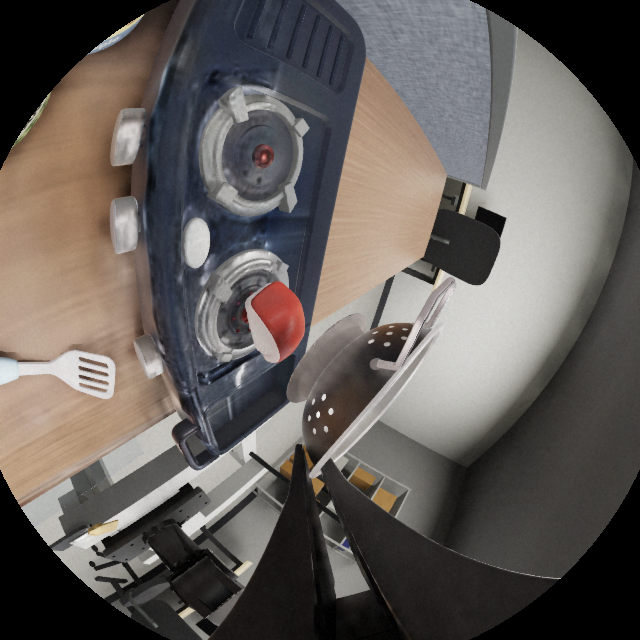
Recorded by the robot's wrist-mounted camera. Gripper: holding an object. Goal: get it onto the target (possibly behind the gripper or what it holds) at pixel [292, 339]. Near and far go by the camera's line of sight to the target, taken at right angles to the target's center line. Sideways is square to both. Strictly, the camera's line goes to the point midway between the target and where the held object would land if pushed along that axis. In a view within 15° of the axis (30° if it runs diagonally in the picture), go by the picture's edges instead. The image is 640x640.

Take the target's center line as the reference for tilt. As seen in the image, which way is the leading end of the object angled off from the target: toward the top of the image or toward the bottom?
top
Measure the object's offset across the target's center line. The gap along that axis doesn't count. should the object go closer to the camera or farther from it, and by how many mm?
farther from the camera, 8.0 mm
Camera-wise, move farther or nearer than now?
Farther
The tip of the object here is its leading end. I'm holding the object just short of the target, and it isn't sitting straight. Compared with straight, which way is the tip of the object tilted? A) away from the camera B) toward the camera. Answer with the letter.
A
